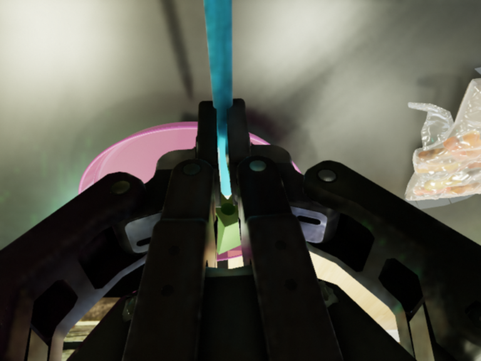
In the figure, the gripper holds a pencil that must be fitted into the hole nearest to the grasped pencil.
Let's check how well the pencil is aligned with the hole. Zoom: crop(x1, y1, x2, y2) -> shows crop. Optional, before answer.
crop(140, 150, 240, 250)
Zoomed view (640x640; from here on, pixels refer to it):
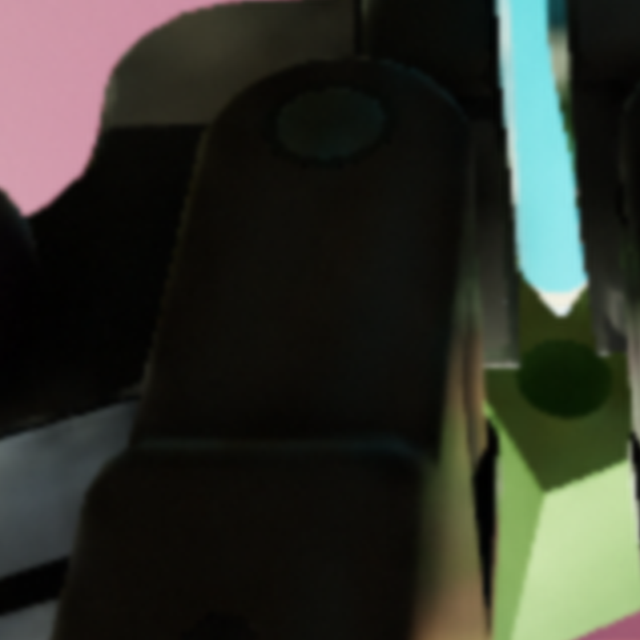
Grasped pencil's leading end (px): (560, 311)
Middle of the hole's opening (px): (564, 378)
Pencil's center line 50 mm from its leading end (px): (549, 91)
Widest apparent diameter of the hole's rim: 97 px
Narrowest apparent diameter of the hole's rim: 77 px
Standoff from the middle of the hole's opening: 15.2 mm
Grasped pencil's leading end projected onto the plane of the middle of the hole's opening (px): (541, 398)
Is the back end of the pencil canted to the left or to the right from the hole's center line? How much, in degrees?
Left, 5°
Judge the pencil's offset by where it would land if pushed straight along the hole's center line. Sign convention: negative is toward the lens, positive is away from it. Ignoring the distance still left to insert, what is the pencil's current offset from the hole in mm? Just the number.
-3.2
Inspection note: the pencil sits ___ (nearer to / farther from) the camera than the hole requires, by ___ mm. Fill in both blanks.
Nearer to, 3.2 mm
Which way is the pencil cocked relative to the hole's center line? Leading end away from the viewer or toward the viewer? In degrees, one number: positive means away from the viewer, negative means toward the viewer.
+19
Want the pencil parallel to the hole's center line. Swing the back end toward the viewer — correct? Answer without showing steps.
No
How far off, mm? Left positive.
1.9 mm
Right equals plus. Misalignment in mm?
-1.9 mm
